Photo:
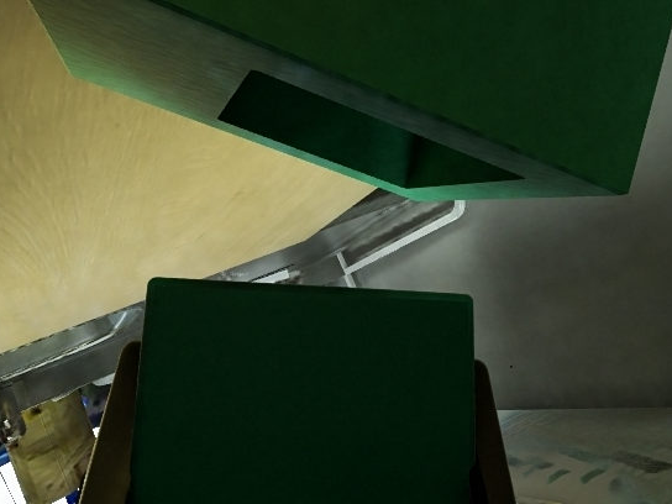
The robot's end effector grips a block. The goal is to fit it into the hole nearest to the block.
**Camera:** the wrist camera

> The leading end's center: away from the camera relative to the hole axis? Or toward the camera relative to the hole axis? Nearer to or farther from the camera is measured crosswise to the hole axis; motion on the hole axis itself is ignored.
toward
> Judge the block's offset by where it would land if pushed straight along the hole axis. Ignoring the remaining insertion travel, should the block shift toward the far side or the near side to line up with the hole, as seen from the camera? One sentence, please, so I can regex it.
It should shift toward the far side.
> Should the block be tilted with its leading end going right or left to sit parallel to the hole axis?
right
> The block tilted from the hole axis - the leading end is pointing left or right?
left
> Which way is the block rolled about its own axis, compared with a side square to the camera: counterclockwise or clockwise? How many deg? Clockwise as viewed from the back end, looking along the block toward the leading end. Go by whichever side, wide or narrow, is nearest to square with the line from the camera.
clockwise, 5°
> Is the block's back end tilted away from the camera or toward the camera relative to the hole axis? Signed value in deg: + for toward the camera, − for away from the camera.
7
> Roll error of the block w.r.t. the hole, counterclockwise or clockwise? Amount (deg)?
counterclockwise, 11°
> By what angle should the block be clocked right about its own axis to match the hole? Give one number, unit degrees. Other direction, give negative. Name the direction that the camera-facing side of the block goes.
11
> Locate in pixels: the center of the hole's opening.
(348, 144)
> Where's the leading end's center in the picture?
(302, 293)
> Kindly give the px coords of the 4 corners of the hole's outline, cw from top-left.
(252, 68), (529, 179), (405, 188), (214, 118)
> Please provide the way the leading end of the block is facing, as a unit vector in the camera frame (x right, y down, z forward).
[0.05, -0.98, 0.20]
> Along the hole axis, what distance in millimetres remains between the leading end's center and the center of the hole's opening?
32 mm
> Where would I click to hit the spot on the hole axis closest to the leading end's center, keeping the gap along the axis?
(302, 292)
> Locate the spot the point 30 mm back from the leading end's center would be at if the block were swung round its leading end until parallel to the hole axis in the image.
(254, 445)
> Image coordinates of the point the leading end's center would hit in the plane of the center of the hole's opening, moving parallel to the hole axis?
(350, 139)
